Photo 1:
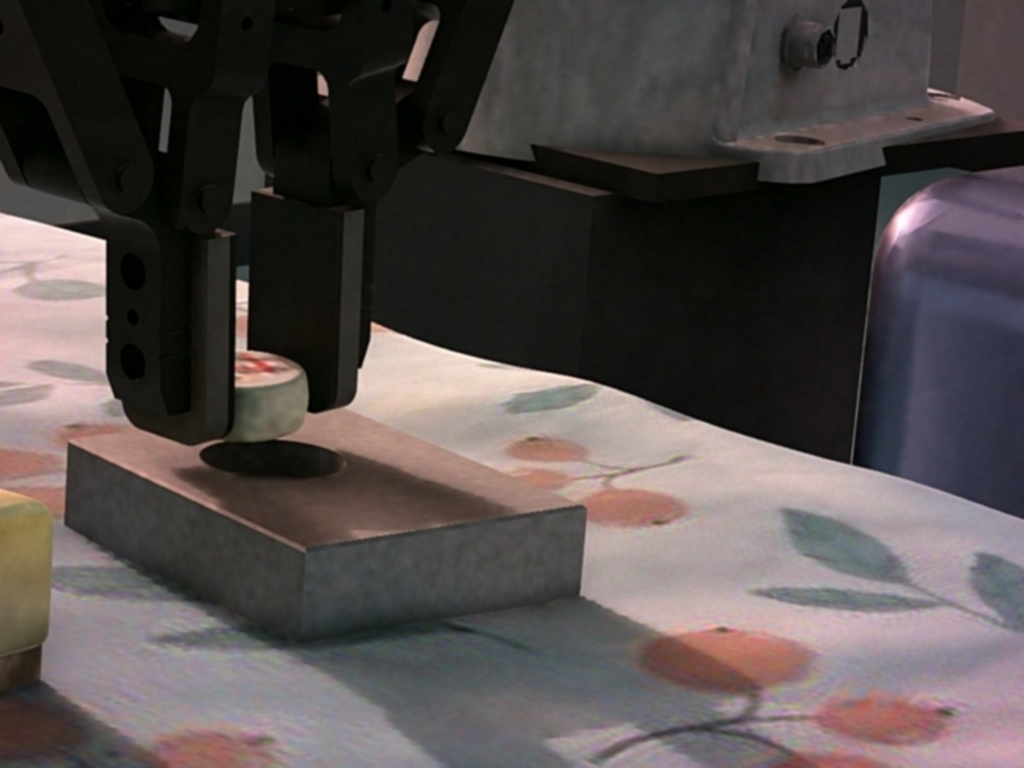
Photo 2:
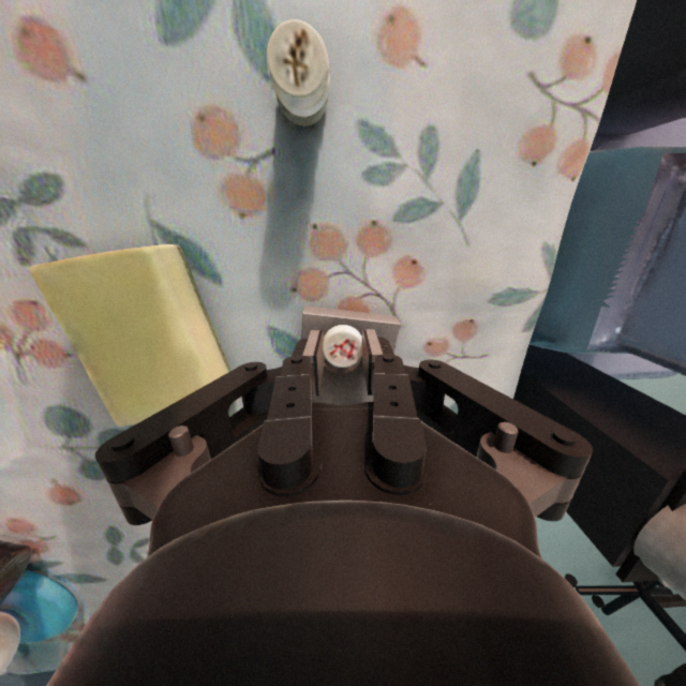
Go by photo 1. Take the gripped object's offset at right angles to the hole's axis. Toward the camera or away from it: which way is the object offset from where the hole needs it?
Away

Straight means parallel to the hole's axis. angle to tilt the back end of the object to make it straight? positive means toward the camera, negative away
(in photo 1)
-3°

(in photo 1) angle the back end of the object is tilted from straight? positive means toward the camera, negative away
+3°

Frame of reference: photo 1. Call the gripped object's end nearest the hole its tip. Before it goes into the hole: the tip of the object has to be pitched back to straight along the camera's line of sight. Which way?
Toward the lens

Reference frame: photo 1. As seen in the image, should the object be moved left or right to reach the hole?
Right

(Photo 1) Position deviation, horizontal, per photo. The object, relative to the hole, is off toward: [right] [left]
Left
